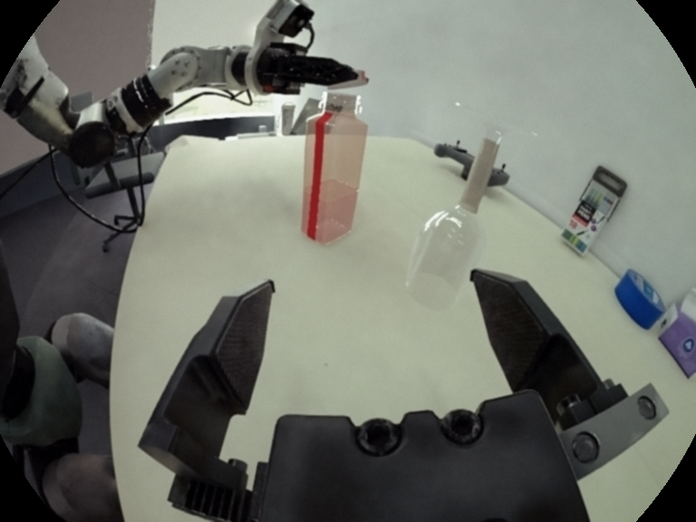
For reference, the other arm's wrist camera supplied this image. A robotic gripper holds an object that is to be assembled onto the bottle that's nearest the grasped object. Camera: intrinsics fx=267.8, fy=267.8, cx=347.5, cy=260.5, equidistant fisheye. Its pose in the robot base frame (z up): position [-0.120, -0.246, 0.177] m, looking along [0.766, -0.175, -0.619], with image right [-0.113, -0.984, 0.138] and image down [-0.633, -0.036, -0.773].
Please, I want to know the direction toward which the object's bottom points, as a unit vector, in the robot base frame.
[-0.15, -0.26, -0.95]
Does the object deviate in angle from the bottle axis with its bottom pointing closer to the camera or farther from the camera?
closer
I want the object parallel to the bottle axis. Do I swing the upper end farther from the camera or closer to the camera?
closer
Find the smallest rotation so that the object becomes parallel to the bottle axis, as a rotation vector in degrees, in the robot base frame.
[15, -8, 0]
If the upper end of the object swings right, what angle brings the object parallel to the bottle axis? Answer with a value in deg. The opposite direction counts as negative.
16
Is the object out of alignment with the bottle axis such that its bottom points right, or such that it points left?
right
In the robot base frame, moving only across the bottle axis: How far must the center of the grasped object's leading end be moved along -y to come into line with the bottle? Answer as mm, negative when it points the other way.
-4.8
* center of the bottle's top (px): [342, 93]
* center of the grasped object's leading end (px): [347, 86]
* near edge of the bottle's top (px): [342, 94]
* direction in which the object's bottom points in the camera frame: [0.14, 0.84, 0.52]
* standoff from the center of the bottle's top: 7.7 mm
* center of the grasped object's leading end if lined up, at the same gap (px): [343, 86]
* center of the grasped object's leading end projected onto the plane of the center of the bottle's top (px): [346, 93]
